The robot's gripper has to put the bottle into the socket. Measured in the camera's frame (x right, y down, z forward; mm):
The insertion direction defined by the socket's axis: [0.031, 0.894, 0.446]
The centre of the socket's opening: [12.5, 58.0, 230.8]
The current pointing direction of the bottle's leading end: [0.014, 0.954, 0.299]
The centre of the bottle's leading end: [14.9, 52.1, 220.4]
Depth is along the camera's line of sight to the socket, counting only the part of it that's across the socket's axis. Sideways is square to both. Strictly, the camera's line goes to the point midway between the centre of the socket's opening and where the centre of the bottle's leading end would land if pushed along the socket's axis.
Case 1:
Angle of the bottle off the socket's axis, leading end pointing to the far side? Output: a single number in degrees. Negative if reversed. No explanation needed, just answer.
-9

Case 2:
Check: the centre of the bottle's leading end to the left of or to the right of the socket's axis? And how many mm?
Right, 3 mm

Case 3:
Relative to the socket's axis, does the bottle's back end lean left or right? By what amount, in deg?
Right, 1°

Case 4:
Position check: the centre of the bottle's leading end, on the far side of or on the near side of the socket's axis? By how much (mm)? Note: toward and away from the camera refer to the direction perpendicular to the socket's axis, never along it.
Near side, 7 mm
